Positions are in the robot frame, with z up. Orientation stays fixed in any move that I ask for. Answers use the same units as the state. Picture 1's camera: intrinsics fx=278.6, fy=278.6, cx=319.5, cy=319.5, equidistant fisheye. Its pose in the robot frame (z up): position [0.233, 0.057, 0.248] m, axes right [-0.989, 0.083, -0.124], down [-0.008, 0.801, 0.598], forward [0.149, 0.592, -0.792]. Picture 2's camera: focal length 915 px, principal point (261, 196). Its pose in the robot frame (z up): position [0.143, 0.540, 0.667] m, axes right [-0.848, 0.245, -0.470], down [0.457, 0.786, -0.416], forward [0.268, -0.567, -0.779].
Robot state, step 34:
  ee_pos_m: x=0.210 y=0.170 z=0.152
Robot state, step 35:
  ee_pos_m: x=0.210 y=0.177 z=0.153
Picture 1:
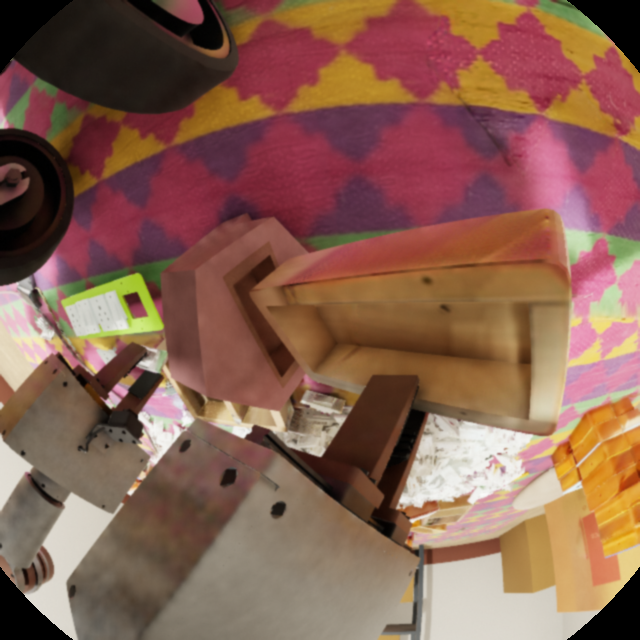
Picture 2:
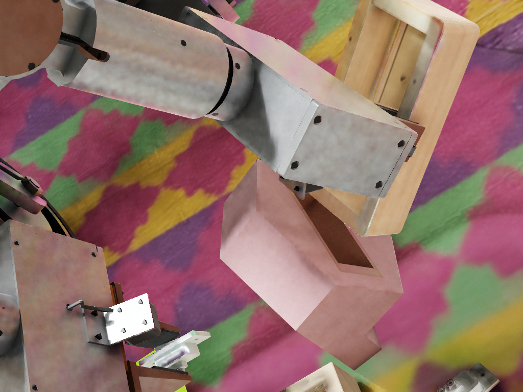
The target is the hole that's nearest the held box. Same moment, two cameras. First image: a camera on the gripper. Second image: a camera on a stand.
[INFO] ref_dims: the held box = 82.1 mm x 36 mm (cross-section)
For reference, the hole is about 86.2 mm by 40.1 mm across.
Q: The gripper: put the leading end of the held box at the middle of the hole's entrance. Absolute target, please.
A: x=0.228 y=0.178 z=0.148
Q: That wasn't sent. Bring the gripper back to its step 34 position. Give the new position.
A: x=0.210 y=0.170 z=0.152
